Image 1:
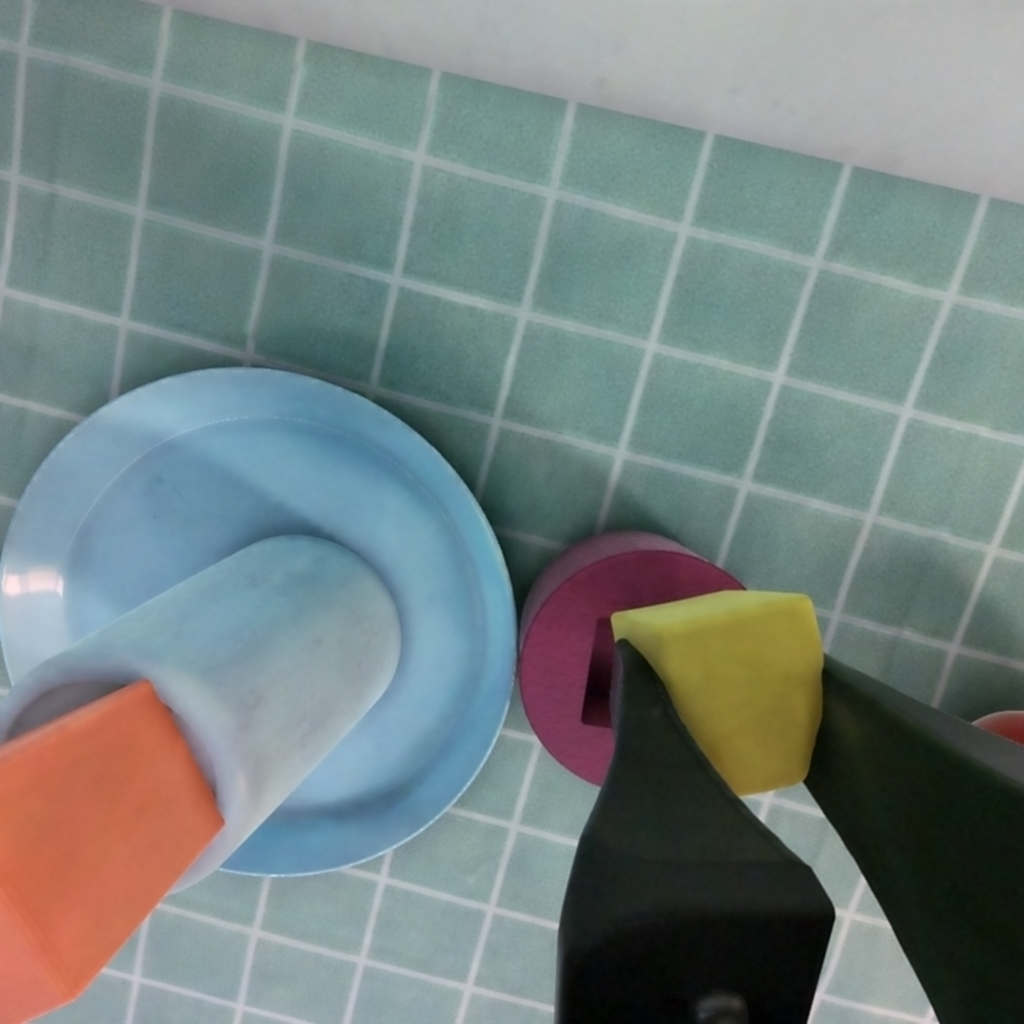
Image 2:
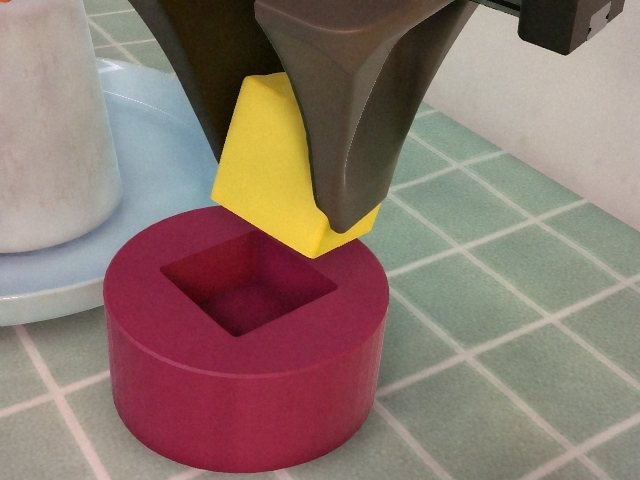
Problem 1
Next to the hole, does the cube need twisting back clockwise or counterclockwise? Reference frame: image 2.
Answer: clockwise

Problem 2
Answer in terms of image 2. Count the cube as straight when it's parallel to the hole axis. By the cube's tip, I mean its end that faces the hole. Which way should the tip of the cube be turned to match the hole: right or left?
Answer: Right

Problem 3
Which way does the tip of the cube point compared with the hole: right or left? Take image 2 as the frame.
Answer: Left

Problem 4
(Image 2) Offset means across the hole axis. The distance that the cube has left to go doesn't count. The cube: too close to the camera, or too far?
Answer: Too far

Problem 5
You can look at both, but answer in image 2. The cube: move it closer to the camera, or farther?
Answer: Closer

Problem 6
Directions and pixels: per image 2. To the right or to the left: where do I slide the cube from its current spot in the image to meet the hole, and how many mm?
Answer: To the left, 11.5 mm

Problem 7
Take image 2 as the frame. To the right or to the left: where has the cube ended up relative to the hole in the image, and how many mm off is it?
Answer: To the right, 11.5 mm

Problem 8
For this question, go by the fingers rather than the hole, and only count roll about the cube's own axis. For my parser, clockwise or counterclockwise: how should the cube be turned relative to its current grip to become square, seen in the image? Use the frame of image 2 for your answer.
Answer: clockwise

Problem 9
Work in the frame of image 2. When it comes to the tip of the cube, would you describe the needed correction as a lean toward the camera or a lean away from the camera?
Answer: Away

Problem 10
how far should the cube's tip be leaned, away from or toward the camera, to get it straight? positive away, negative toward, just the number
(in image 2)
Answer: +8°
